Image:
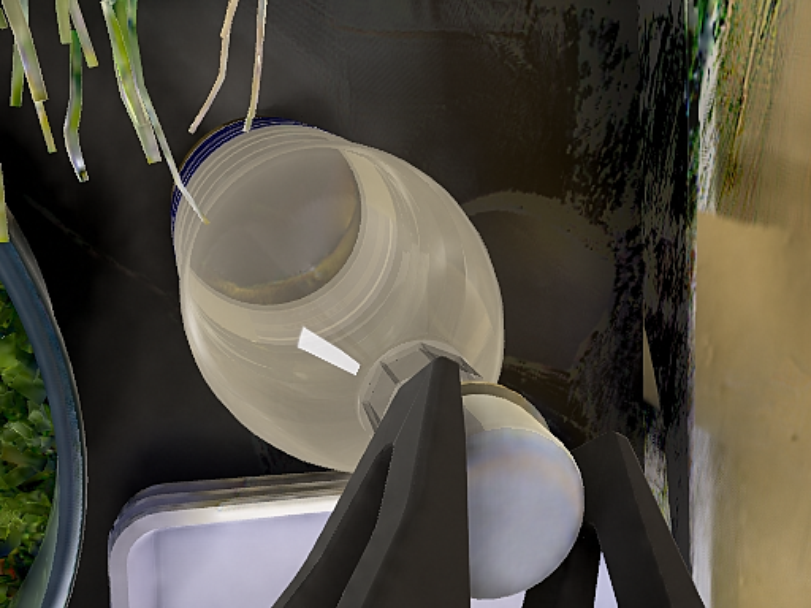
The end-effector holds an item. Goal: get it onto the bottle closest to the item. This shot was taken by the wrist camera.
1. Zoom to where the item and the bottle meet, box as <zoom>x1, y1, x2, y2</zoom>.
<zoom>260, 248, 620, 608</zoom>
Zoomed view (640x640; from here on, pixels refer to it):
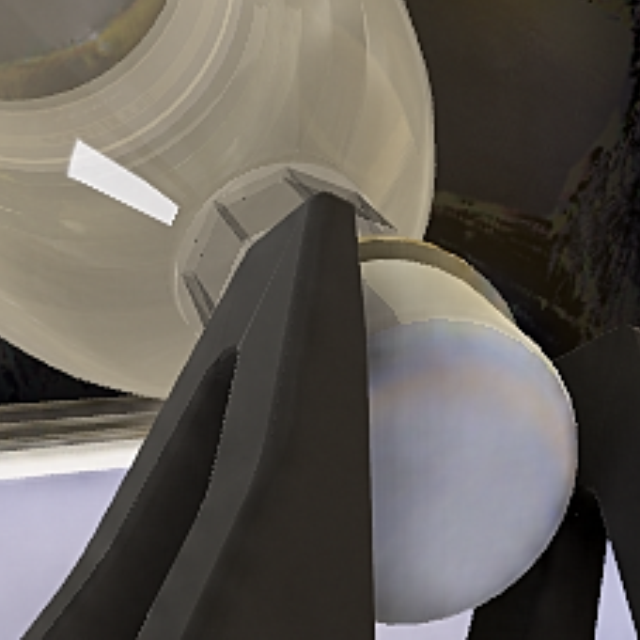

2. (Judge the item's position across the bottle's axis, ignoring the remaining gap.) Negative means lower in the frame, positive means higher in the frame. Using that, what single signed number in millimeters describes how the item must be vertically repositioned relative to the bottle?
-2.1 mm

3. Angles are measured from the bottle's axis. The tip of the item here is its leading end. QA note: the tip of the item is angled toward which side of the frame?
Right

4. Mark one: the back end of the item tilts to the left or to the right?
left
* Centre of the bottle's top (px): (318, 310)
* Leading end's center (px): (365, 395)
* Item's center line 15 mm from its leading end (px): (414, 461)
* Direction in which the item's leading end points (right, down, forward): [-0.22, -0.21, 0.95]
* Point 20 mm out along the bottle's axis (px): (377, 383)
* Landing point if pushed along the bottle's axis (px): (288, 296)
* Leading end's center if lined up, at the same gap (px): (399, 411)
